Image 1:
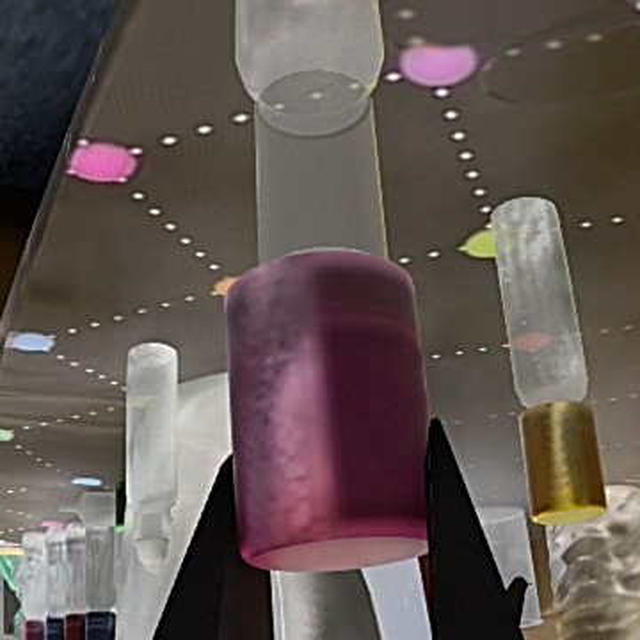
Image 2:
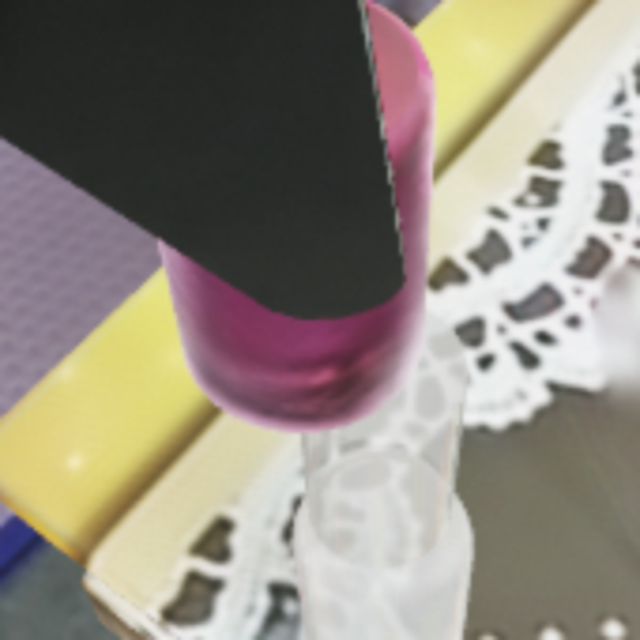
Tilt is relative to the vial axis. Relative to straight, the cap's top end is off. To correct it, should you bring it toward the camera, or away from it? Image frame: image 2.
toward
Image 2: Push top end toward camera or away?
toward
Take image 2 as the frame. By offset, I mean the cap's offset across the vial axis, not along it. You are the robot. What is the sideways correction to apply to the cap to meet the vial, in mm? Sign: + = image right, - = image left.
+5 mm
